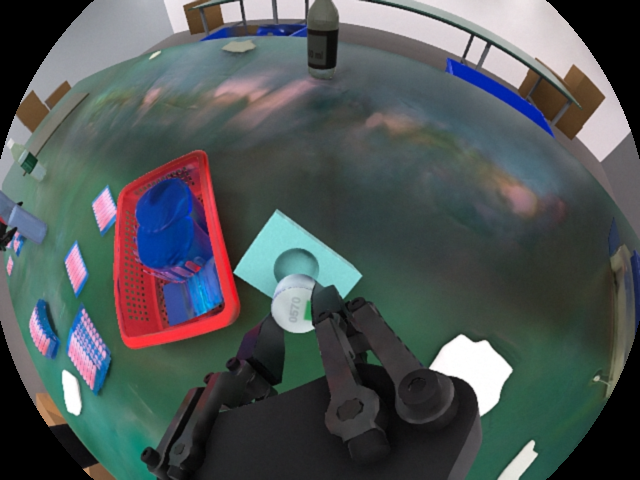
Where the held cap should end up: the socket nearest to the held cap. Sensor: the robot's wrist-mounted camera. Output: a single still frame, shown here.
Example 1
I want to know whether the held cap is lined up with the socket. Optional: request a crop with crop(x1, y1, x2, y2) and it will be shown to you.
crop(230, 210, 350, 330)
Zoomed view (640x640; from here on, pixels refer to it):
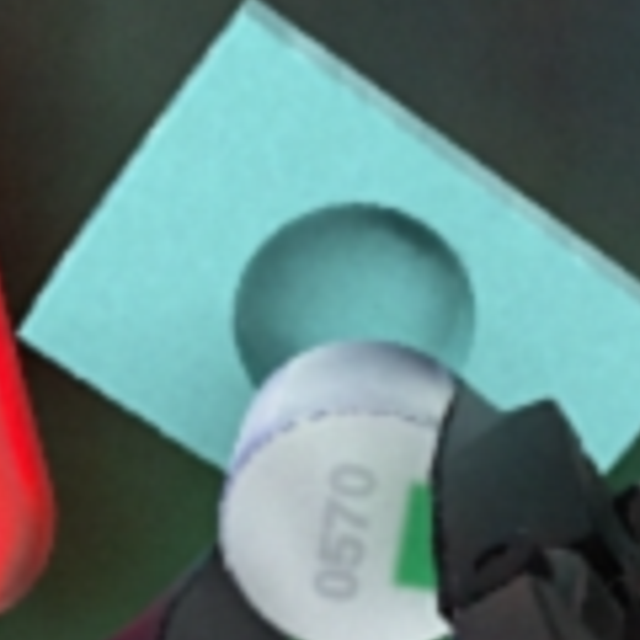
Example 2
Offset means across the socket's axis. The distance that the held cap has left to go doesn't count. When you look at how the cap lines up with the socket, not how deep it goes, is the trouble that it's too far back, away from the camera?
Yes
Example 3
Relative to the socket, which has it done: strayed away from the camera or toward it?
away
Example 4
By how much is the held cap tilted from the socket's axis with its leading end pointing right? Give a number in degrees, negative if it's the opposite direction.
6
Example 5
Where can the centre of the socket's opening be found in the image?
[354, 322]
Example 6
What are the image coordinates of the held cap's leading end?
[367, 459]
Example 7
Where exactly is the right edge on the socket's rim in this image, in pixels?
[475, 303]
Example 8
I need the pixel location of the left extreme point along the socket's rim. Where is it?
[233, 340]
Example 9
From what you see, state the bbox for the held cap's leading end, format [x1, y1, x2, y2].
[240, 337, 495, 570]
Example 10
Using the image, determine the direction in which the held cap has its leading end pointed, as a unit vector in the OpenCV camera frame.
[-0.05, -0.18, 0.98]
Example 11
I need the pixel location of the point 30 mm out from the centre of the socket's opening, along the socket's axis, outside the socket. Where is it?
[369, 409]
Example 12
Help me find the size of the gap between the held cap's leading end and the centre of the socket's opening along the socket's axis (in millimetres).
24.3 mm
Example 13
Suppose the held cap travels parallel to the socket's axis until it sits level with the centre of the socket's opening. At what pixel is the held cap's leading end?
[355, 383]
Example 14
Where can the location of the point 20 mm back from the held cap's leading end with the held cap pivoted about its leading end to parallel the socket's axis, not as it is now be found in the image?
[380, 539]
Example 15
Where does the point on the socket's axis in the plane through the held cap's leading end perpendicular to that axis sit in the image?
[366, 390]
